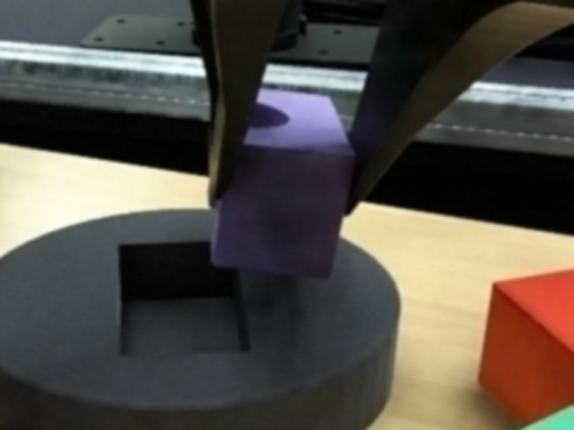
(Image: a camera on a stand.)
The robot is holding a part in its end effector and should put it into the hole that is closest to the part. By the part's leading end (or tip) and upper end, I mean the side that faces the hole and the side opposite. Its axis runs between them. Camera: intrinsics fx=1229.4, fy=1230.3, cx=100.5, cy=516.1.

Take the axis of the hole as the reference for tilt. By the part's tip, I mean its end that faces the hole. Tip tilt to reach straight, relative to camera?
6° away from the camera.

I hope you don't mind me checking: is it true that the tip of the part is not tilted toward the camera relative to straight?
No

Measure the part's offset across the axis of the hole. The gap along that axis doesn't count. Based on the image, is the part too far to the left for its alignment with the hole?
No

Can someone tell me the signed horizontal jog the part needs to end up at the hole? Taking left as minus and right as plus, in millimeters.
-27.3 mm

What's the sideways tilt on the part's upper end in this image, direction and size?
Right, 8°

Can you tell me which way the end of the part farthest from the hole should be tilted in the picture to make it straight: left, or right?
Left

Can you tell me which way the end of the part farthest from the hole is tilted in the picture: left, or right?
Right

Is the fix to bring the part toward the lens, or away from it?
Toward the lens, 13.6 mm.

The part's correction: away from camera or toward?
Toward the camera.
